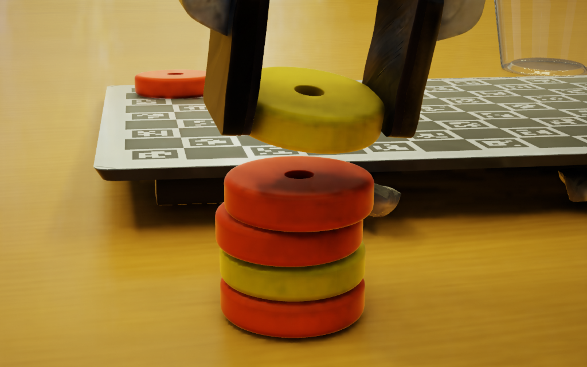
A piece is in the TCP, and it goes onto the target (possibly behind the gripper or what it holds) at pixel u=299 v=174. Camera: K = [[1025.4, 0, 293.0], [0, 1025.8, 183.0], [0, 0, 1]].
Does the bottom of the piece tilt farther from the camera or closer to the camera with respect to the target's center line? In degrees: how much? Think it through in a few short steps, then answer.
If it were straight, the piece would be seen about 76° from end-on
It's seen about 69° from end-on
Its upper end leans 76 - 69 = 7° closer to the camera, so its bottom points farther from the camera
Answer: farther, 7°
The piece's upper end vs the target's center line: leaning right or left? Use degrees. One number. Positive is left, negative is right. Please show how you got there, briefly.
Bottom at [304, 125]
10 mm back along its center line: [309, 87]
If it were straight, that would be at [304, 85]
The difference has a component of 5.3 px right
At about 4.08 px/mm, that's 5.3 / 4.08 = 1.3 mm
Its upper end leans asin(1.3 / 10) = 7° that way, so its bottom points left
Answer: -7
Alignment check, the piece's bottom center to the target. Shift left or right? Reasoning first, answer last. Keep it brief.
Bottom at [304, 125], target at [299, 174]
Gap along the axis ≈ 13.0 mm
Pushed straight on, it lands at [303, 175]
Its miss has a component of 4.4 px right
Scale that way ≈ 3.96 px/mm
Offset = 4.4 / 3.96 = 1.1 mm
Answer: left
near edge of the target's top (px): [298, 197]
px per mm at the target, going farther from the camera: 1.1
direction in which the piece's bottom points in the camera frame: [-0.14, 0.90, 0.41]
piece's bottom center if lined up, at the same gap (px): [299, 124]
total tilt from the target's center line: 10°
